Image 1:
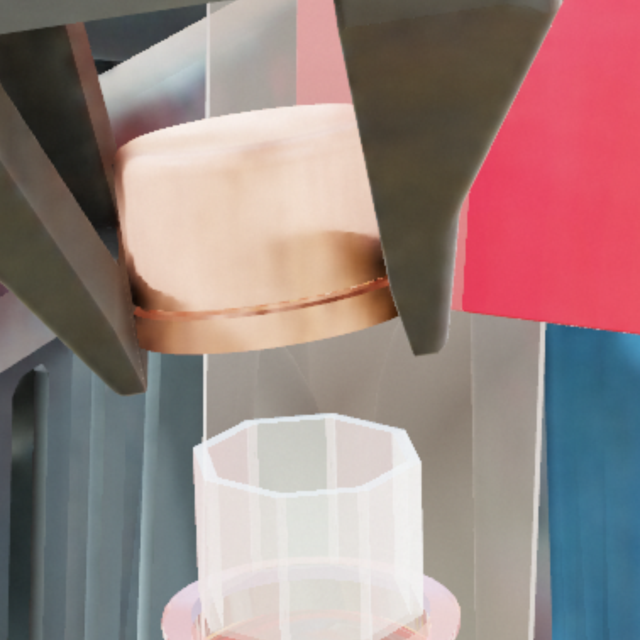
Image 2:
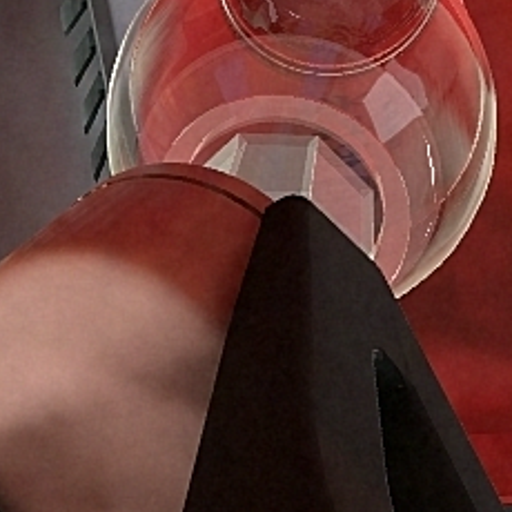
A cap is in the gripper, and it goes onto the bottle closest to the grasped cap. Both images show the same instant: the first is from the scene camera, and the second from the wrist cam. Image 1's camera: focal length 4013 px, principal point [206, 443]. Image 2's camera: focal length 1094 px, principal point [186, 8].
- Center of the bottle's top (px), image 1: [306, 454]
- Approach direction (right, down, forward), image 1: [0.04, 0.93, 0.37]
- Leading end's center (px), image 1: [276, 320]
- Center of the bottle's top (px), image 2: [264, 289]
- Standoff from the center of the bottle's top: 12.5 mm
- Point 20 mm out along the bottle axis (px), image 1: [300, 273]
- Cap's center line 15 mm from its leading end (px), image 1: [254, 180]
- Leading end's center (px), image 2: [187, 312]
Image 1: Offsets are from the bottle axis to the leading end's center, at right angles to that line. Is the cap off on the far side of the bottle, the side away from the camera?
Yes
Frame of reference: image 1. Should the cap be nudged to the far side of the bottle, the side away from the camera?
No
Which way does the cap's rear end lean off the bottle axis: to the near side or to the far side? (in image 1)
Far side
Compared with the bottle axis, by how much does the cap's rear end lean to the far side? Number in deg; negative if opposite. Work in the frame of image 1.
9
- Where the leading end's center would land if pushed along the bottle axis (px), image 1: [279, 432]
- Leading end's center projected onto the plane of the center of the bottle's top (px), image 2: [206, 253]
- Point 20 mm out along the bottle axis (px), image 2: [244, 397]
